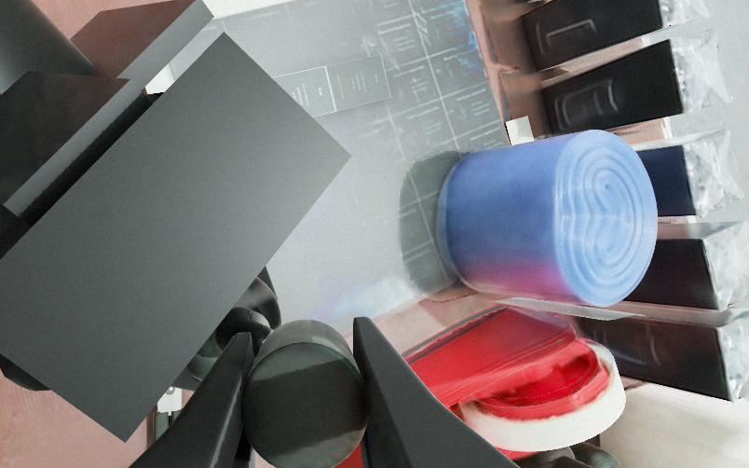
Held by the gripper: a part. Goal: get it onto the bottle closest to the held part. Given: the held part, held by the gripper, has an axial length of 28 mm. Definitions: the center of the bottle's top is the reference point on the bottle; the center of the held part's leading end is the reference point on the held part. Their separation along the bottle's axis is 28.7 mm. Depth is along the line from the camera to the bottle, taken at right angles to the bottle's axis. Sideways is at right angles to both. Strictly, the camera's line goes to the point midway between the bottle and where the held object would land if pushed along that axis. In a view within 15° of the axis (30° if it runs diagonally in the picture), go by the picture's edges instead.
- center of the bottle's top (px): [261, 343]
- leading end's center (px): [305, 369]
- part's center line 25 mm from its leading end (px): [304, 403]
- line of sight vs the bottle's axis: 20.6°
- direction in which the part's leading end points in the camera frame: [-0.01, 0.08, 1.00]
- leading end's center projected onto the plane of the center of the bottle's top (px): [262, 344]
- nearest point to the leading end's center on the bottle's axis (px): [303, 367]
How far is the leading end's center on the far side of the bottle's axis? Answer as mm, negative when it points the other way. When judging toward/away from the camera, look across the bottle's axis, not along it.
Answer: 1
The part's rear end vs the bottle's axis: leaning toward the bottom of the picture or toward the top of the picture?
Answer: down
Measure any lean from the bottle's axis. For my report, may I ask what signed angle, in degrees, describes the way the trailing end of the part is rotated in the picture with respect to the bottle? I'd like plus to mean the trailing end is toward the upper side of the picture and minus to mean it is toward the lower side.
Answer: -11.0°
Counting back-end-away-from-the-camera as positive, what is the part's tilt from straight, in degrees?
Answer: -19.5 degrees
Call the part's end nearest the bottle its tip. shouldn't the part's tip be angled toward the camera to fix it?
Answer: yes
